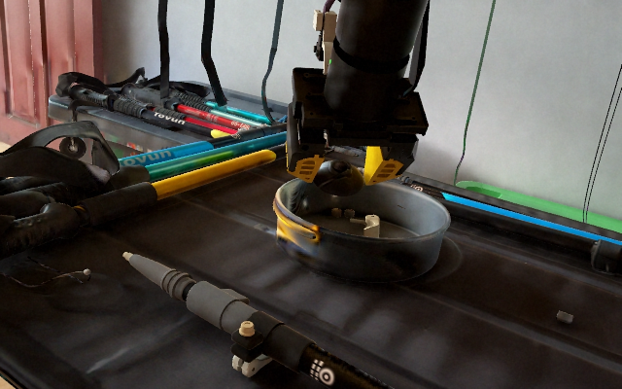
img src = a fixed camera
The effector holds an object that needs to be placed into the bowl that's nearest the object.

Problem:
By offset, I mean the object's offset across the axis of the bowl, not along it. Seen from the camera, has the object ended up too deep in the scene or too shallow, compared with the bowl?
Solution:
Too deep
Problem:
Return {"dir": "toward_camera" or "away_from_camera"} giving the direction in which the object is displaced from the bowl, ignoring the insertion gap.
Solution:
{"dir": "away_from_camera"}
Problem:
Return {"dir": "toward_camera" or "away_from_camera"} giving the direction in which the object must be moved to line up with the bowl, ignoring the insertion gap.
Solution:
{"dir": "toward_camera"}
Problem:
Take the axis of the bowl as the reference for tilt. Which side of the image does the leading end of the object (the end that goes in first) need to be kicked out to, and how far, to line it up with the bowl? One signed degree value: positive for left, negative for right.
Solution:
-4°
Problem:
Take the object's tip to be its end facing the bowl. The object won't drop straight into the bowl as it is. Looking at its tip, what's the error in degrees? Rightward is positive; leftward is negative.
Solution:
-4°
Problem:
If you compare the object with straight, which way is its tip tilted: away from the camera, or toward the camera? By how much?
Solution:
Away from the camera, 20 degrees
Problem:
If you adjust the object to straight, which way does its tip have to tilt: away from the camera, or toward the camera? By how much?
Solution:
Toward the camera, 20 degrees
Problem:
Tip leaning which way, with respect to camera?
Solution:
Away from the camera.
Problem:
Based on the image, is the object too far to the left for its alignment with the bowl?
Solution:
Yes
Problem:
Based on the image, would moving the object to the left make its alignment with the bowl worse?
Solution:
Yes
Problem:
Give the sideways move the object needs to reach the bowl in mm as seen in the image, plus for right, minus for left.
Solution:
+24.8 mm
